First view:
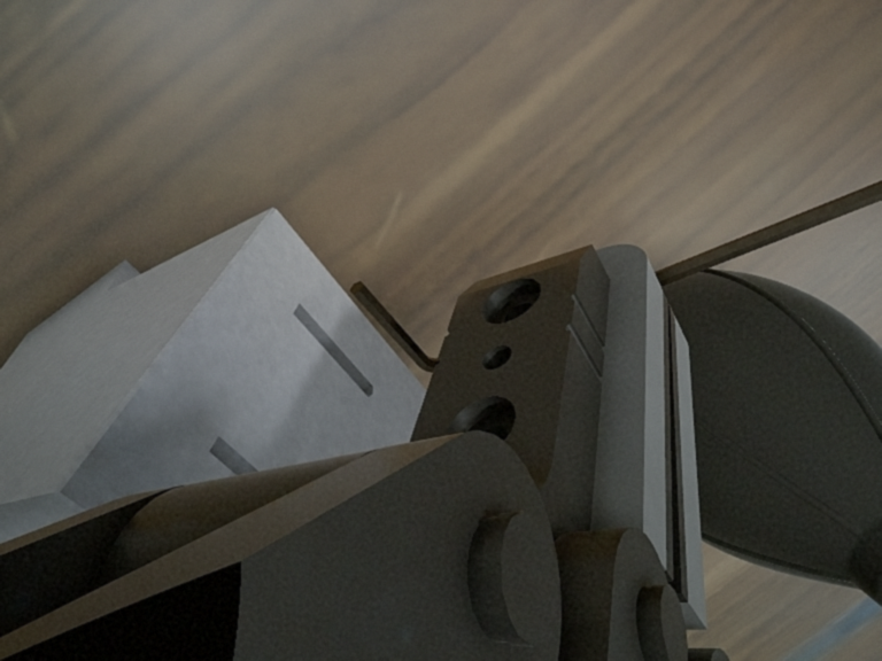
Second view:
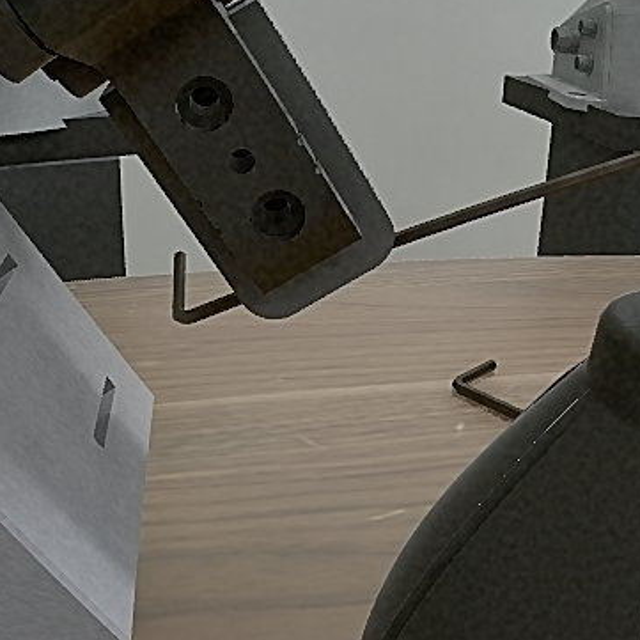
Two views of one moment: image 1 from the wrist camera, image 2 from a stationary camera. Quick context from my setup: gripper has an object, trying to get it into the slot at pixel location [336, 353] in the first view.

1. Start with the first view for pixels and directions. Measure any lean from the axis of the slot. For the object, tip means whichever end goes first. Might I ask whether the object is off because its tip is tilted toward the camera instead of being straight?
Yes

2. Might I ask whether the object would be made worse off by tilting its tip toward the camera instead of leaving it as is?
Yes

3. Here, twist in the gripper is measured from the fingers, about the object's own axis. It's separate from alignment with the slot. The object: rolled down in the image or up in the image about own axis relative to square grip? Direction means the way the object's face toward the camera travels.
Down

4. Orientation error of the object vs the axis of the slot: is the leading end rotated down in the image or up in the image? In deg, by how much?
5° down

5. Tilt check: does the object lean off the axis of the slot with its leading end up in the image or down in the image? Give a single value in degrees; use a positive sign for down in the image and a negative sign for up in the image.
5

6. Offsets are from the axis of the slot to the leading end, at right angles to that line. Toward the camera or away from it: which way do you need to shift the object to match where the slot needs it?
Away

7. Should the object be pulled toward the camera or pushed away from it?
pushed

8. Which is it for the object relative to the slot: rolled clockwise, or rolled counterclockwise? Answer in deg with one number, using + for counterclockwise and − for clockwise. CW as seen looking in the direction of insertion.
11

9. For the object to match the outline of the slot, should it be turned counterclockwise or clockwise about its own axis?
Clockwise
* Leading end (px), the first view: (388, 336)
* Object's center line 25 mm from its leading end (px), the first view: (569, 258)
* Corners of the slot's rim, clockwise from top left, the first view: (299, 303), (374, 388), (370, 399), (293, 313)
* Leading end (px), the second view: (170, 291)
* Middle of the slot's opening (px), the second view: (104, 410)
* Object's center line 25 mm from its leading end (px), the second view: (330, 229)
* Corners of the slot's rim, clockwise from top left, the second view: (106, 375), (115, 386), (103, 450), (92, 438)
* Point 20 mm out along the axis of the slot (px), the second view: (214, 340)
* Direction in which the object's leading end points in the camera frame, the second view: [-0.94, 0.34, 0.06]
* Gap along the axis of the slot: 17.8 mm
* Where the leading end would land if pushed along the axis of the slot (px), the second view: (76, 354)
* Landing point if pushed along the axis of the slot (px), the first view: (292, 366)
